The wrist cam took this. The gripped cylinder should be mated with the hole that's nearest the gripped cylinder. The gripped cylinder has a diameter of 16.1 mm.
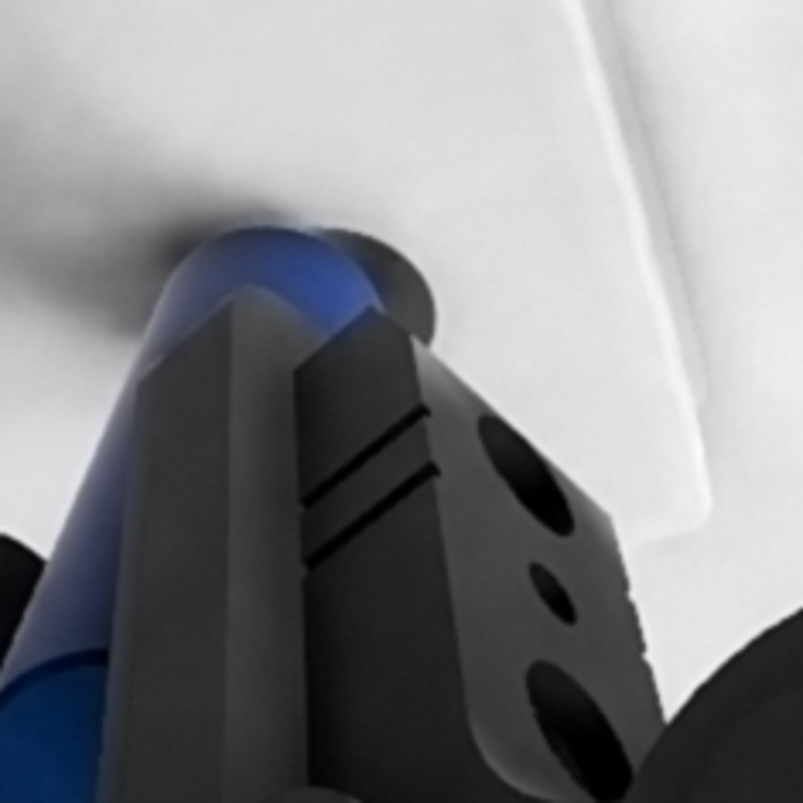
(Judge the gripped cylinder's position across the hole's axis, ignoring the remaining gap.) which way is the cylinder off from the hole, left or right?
left
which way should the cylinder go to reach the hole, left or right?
right
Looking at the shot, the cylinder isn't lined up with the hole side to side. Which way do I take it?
Right
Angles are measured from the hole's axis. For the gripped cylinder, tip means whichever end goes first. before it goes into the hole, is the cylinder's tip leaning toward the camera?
no
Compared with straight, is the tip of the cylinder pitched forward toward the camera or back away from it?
The tip is pitched back away from the camera.
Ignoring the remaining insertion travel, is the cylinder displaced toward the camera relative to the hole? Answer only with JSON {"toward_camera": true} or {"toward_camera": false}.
{"toward_camera": true}
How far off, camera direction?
2 mm too close to the camera.
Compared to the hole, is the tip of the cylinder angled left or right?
Right.
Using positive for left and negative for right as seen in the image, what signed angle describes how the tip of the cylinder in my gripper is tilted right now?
-5°
